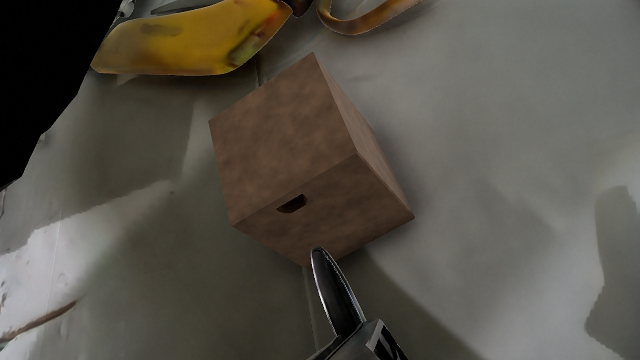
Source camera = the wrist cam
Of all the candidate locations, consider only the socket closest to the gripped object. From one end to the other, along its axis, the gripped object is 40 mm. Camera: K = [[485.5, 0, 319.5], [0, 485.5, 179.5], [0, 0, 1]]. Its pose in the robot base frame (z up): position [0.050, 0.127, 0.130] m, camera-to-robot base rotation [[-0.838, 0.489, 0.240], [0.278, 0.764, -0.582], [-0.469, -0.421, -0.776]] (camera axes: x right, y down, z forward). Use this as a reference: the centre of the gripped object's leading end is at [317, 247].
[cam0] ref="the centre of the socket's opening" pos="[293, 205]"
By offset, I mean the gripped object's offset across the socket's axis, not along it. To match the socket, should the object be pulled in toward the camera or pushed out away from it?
Pushed out
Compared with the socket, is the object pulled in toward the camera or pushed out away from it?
Pulled in
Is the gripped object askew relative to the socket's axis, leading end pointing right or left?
Left
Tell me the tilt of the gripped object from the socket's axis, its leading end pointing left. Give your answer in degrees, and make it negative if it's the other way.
+5
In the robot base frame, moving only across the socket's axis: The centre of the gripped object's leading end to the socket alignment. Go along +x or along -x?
+x
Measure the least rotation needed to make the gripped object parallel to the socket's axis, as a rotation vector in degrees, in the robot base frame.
[16, 0, 0]
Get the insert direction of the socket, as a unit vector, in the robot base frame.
[0.00, -1.00, 0.00]
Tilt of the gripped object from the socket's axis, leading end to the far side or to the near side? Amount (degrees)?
15 deg to the near side
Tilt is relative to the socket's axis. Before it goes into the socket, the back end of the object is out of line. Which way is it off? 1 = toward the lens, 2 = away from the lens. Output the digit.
2
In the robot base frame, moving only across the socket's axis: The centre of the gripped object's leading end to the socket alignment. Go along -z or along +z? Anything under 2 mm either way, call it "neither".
-z
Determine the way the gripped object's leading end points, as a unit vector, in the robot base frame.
[-0.01, -0.96, 0.28]
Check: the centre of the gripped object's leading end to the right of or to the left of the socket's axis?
Right
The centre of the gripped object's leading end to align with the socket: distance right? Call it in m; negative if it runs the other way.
-0.0024
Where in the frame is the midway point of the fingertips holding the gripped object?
[364, 357]
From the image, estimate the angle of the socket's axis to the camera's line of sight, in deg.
56
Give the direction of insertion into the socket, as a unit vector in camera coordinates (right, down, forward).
[-0.28, -0.76, 0.58]
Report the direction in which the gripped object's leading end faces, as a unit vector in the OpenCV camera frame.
[-0.39, -0.85, 0.34]
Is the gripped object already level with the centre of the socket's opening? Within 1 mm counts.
No
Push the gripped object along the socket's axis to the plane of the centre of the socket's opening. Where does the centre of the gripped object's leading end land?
[296, 183]
